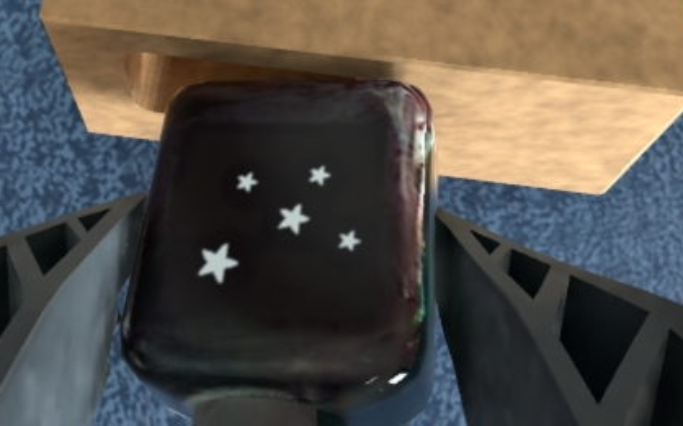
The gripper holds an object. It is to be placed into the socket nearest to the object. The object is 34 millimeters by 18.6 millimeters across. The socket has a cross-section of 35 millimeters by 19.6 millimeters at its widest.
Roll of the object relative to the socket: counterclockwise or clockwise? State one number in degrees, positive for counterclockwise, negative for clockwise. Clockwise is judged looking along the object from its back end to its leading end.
13
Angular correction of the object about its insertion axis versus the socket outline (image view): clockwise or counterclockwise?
clockwise
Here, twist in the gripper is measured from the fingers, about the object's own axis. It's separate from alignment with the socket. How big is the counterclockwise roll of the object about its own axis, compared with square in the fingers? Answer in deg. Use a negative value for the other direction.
12
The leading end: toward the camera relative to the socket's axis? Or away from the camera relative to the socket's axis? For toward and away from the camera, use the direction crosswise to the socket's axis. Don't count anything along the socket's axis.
Toward
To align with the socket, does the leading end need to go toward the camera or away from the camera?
Away
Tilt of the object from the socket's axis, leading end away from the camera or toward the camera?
Away
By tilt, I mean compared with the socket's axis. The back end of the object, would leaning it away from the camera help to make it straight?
Yes
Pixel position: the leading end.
(305, 116)
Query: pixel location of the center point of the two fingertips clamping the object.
(288, 217)
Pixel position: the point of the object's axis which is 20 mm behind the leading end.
(289, 258)
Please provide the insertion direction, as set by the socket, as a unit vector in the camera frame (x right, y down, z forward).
[0.12, -0.87, 0.47]
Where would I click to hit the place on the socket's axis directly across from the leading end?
(248, 123)
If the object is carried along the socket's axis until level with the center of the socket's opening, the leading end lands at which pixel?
(309, 88)
